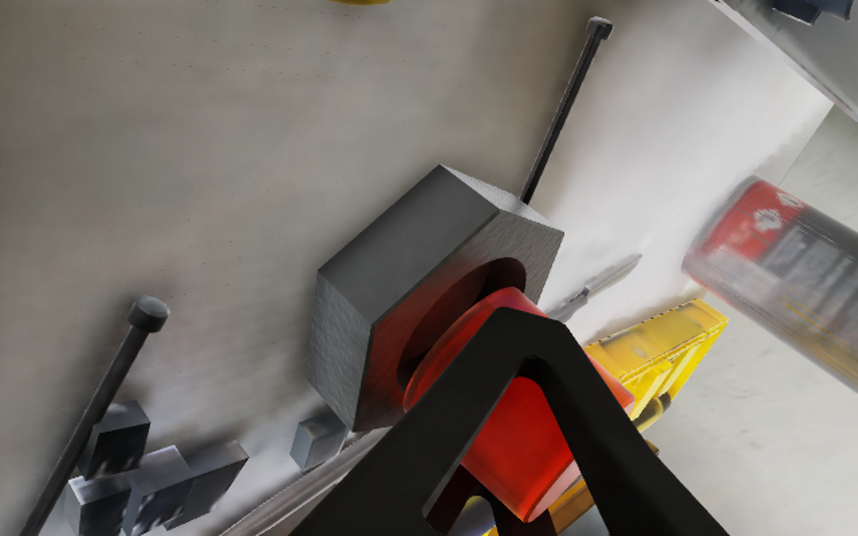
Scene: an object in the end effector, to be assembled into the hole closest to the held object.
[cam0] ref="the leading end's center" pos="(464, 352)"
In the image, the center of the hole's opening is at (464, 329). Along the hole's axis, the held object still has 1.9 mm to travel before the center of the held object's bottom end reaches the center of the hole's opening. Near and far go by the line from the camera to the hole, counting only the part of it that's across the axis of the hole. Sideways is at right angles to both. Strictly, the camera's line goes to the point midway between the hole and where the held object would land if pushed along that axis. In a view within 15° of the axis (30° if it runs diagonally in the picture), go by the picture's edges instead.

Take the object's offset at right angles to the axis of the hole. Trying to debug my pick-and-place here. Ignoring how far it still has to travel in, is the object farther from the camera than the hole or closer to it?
Farther

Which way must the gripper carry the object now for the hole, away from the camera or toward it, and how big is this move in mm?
Toward the camera, 4.0 mm.

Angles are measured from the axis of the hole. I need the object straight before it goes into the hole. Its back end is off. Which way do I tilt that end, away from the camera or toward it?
Toward the camera.

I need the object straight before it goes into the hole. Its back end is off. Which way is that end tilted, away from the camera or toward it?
Away from the camera.

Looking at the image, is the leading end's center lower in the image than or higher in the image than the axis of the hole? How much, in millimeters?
3.7 mm lower

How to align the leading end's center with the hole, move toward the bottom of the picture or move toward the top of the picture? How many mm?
3.7 mm up

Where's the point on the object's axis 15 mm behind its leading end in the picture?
(515, 399)

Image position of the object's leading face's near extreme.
(443, 334)

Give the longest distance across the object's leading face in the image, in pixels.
167

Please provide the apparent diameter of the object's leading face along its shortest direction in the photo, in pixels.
51

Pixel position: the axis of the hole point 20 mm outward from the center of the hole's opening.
(532, 391)

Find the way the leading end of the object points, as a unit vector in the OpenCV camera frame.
[-0.68, -0.60, 0.41]

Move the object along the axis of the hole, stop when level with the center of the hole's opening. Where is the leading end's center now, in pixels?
(458, 347)

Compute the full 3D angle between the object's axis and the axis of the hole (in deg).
5
